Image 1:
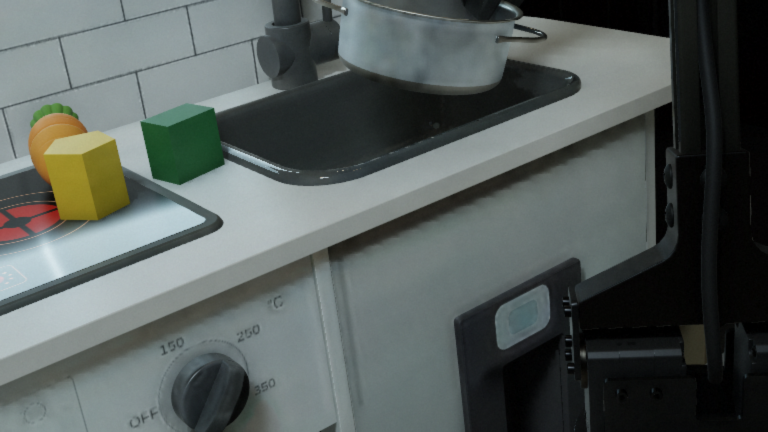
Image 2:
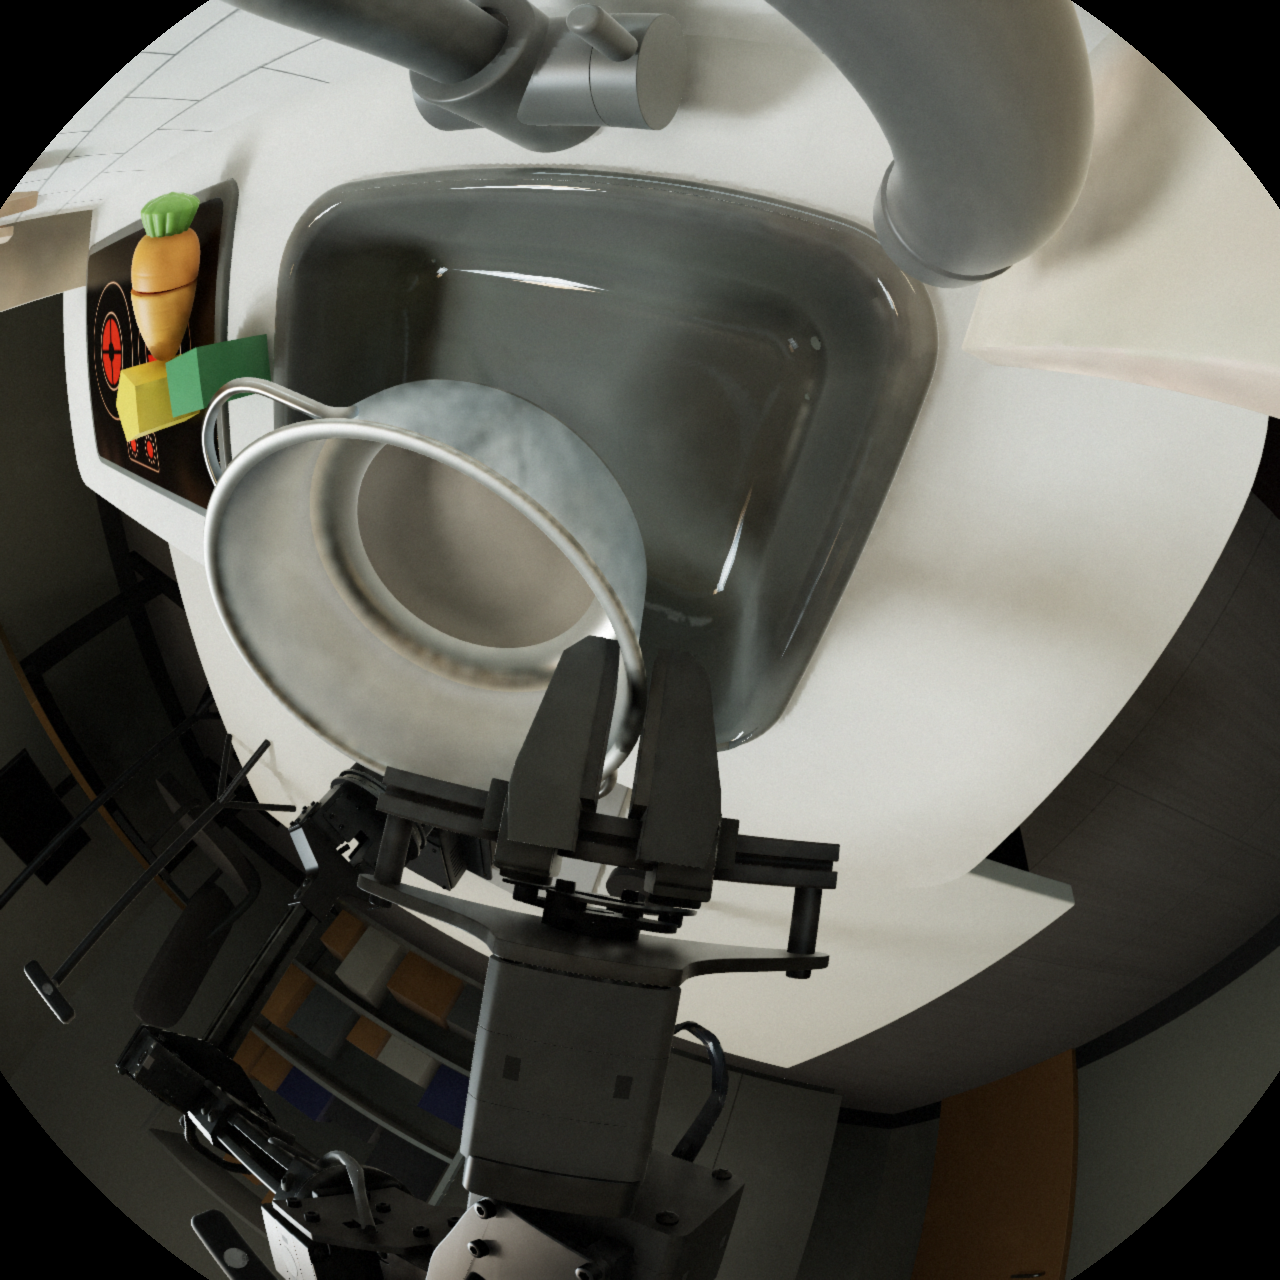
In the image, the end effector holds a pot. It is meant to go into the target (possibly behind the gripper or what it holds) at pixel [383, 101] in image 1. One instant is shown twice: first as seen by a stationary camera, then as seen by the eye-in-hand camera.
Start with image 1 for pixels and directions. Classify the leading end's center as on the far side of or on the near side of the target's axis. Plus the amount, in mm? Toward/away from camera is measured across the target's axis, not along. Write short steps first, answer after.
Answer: Image 1: leading end at [418, 74], target at [383, 101]
Image 2: leading end at [470, 547], target at [480, 444]
Let g be the gap along the axis, d the offset away from image 1's camera, and s the offset to the right in image 1
s ≈ 25.7 mm
In image 1 it looks 14.8 mm out along the axis: 0.95 g + 0.3 d - 0.01 s = 14.8
In image 2 it looks 12.9 mm out along the axis: 0.6 g - 0.73 d - 0.33 s = 12.9
Solving: g = 19.9 mm, d = -12.9 mm
So: near side, 12.9 mm

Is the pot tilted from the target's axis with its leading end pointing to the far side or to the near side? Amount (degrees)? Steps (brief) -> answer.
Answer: If it were straight, the pot would be seen about 74° from end-on
It's seen about 76° from end-on
Its tail end leans 76 - 74 = 2° to the far side, so its leading end points to the near side
So: near side, 2°

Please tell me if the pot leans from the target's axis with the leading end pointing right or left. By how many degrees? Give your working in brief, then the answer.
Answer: Leading end at [418, 74]
30 mm back along its center line: [425, 30]
If it were straight, that would be at [413, 30]
The difference has a component of 11.8 px right
At about 1.52 px/mm, that's 11.8 / 1.52 = 7.8 mm
Its tail end leans asin(7.8 / 30) = 15° that way, so its leading end points left
So: left, 15°

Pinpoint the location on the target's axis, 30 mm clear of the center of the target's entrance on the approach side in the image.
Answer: [378, 59]

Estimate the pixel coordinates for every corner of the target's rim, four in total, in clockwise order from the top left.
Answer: [182, 125], [429, 45], [586, 77], [317, 180]

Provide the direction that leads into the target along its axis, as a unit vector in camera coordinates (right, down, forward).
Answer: [0.12, 0.91, 0.40]

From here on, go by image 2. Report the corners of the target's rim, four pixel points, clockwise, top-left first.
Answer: [292, 207], [931, 273], [732, 760], [290, 564]

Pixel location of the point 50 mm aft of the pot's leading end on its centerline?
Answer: [395, 660]

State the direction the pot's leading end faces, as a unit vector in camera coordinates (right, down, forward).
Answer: [0.14, -0.67, 0.73]

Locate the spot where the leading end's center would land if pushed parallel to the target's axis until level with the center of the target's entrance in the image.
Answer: [504, 526]

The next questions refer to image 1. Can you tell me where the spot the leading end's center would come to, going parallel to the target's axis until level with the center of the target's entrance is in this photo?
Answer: [421, 102]
